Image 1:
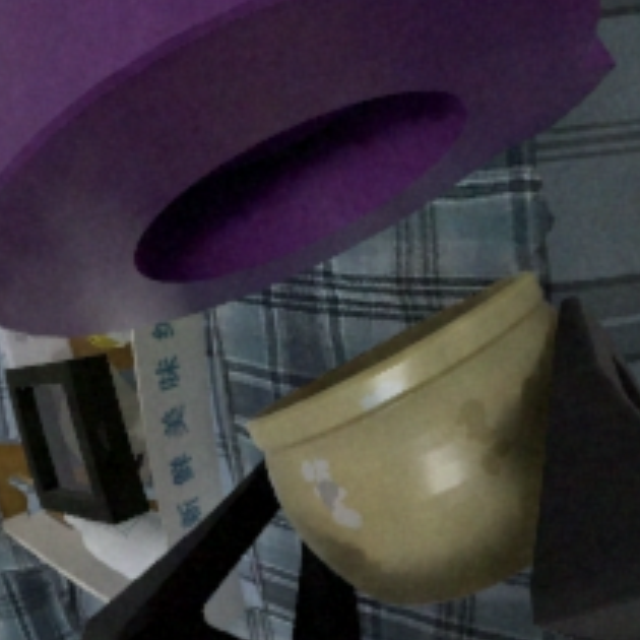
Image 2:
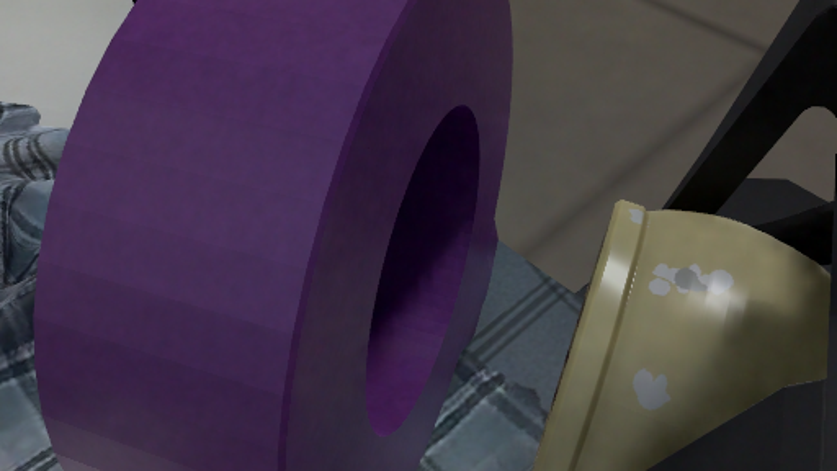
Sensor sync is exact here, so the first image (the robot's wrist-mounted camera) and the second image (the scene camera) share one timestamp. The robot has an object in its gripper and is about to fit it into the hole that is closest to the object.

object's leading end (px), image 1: [387, 346]
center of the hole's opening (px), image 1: [307, 200]
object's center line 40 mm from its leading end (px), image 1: [476, 495]
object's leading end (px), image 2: [569, 347]
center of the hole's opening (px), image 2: [431, 271]
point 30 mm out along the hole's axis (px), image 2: [557, 303]
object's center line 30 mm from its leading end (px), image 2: [703, 392]
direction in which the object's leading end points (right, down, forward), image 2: [-0.93, -0.29, 0.22]
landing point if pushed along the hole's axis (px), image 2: [425, 309]
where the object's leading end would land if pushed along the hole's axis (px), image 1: [315, 210]
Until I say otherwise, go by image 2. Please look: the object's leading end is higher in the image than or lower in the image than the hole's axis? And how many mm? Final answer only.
lower, 9 mm
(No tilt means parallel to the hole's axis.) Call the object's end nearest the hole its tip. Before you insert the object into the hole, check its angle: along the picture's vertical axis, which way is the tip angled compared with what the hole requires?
Up
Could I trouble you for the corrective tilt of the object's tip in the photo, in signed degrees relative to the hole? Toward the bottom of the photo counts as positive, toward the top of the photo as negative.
+3°
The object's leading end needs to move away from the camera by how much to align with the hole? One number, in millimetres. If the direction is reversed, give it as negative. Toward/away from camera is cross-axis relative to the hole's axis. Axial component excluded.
-4
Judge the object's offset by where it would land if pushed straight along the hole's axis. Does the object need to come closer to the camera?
Yes.
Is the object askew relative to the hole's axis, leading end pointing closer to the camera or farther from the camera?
closer
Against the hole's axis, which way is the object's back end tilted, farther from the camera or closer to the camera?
farther
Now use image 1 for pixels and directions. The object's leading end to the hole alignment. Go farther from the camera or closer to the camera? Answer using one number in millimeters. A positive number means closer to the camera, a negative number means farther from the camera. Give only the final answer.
10
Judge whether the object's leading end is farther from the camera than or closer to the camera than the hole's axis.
farther
